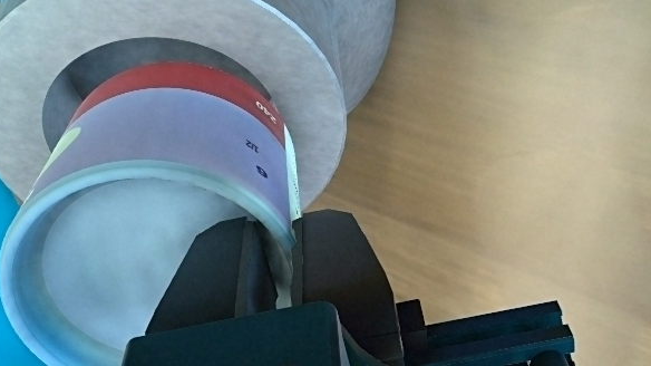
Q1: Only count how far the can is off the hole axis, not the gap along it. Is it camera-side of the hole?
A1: No.
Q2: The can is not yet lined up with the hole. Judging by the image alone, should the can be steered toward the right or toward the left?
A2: Toward the left
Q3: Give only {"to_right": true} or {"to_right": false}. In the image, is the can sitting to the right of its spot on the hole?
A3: {"to_right": true}
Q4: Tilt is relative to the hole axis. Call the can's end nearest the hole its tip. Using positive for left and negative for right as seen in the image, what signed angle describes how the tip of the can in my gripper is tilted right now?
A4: -3°
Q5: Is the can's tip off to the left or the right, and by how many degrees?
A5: The right, 3°
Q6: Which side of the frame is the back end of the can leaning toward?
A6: Left
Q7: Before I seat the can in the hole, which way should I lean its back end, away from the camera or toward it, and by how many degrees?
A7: Away from the camera, by 12 degrees.
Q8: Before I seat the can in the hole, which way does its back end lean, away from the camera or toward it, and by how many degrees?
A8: Toward the camera, by 12 degrees.
